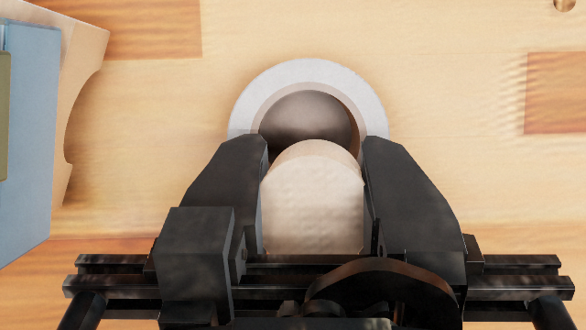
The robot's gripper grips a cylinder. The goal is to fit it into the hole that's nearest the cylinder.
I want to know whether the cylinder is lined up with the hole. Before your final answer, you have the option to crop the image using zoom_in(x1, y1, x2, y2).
zoom_in(150, 10, 470, 330)
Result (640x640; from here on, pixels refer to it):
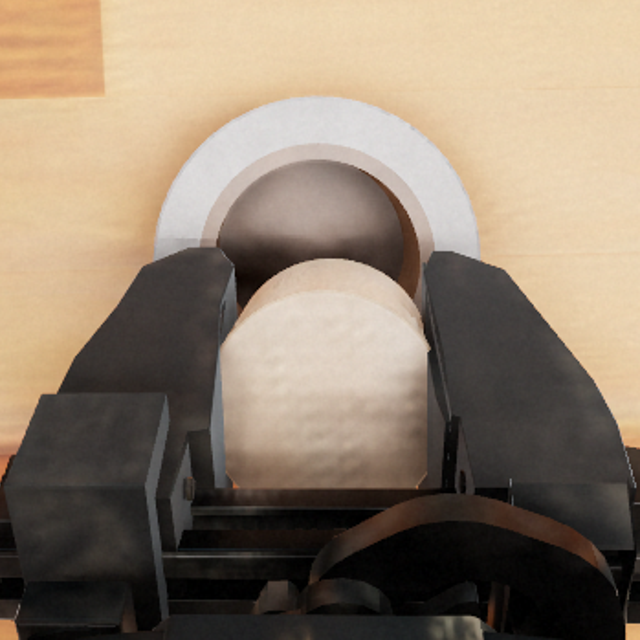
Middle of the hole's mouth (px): [317, 263]
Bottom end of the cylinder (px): [330, 354]
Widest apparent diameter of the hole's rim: 206 px
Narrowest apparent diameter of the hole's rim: 204 px
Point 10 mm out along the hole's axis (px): [321, 273]
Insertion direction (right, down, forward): [-0.02, -0.17, 0.99]
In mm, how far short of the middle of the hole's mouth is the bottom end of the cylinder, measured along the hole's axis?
Hard to tell from nearly end-on: roughly 0 to 11 mm. A look from the side would help.
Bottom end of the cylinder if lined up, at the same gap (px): [318, 266]
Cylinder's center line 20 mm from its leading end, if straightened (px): [340, 388]
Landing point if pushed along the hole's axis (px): [329, 350]
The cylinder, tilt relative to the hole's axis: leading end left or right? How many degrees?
5 deg right
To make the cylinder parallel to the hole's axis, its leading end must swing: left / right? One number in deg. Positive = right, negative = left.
-5
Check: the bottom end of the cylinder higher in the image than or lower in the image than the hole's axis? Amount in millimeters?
13 mm lower
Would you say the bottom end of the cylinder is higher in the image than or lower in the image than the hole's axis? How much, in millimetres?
13 mm lower
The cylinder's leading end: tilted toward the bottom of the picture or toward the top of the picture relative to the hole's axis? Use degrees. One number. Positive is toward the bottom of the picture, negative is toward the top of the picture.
1
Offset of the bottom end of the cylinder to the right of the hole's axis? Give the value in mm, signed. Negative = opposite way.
2
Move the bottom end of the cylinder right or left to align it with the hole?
Left
